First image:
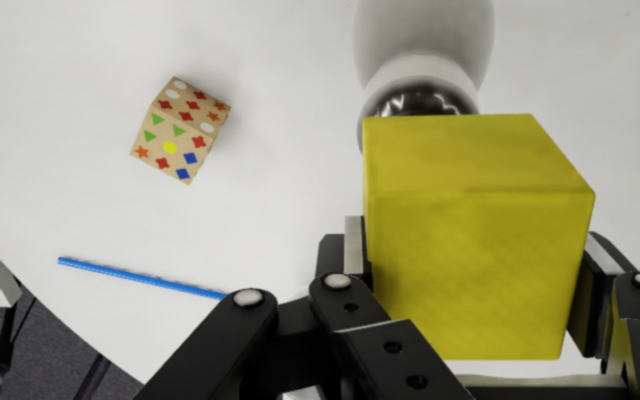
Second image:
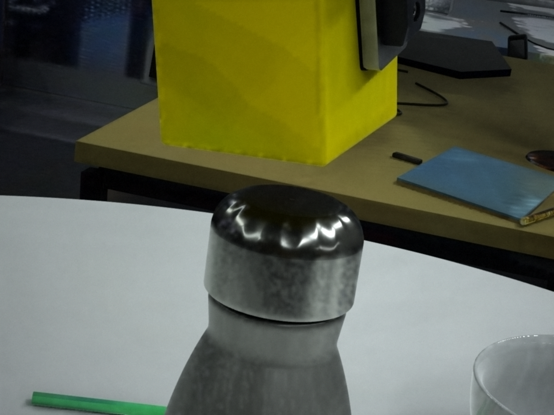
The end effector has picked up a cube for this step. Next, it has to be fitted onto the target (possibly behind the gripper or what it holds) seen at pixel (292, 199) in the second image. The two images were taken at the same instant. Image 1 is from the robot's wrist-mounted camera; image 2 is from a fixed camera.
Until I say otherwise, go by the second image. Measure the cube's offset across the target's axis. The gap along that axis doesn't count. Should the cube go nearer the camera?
Yes
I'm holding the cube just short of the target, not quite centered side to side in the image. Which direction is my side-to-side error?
Leftward.
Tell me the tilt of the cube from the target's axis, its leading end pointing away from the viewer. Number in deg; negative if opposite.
4
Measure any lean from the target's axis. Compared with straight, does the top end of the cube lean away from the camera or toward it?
toward
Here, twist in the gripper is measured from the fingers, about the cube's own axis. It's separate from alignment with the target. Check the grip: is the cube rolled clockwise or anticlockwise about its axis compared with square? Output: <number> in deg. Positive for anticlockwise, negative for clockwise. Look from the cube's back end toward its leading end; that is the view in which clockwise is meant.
0
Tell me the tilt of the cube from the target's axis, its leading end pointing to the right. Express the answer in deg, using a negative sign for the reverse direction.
9
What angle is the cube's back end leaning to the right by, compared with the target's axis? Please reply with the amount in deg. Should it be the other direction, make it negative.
-9
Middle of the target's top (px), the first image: [417, 147]
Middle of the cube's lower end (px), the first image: [441, 188]
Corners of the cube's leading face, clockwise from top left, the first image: [362, 115], [532, 111], [512, 252], [362, 254]
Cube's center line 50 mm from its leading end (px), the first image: [472, 285]
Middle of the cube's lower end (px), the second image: [282, 131]
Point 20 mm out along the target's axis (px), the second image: [302, 129]
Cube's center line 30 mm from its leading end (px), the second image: [279, 24]
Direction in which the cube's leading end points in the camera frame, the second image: [0.03, 0.93, 0.36]
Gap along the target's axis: 17.1 mm
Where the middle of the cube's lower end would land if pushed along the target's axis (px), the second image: [274, 189]
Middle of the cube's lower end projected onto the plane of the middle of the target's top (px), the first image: [440, 159]
